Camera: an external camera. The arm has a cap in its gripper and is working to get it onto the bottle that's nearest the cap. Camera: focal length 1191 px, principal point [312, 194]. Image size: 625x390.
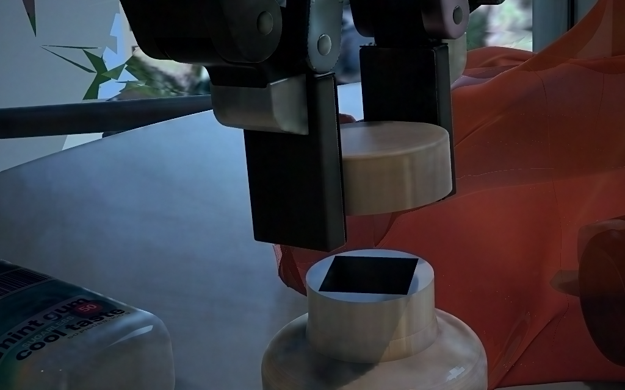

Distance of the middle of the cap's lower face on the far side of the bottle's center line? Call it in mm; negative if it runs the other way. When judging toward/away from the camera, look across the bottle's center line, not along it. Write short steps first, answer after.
Leading end at [365, 192], bottle at [369, 274]
Gap along the axis ≈ 23.8 mm
Pushed straight on, it lands at [370, 287]
Its miss has a component of 12.9 px towards the camera
Scale that way ≈ 1.76 px/mm
Offset = 12.9 / 1.76 = 7.3 mm
Answer: -7.3
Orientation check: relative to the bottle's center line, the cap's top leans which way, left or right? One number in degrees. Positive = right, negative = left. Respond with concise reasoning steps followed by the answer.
Leading end at [365, 192]
10 mm back along its center line: [362, 149]
If it were straight, that would be at [364, 151]
The difference has a component of 1.5 px left
At about 4.44 px/mm, that's 1.5 / 4.44 = 0.3 mm
Its top leans asin(0.3 / 10) = 2° that way, so its leading end points right
Answer: -2
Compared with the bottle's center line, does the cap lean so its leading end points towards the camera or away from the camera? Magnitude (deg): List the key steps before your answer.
If it were straight, the cap would be seen about 70° from end-on
It's seen about 76° from end-on
Its top leans 76 - 70 = 6° away from the camera, so its leading end points towards the camera
Answer: 6° towards
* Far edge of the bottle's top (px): [368, 249]
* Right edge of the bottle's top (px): [434, 271]
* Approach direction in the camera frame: [0.06, 0.94, 0.35]
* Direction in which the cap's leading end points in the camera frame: [0.09, 0.97, 0.24]
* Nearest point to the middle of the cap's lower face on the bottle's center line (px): [365, 181]
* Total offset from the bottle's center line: 7.4 mm
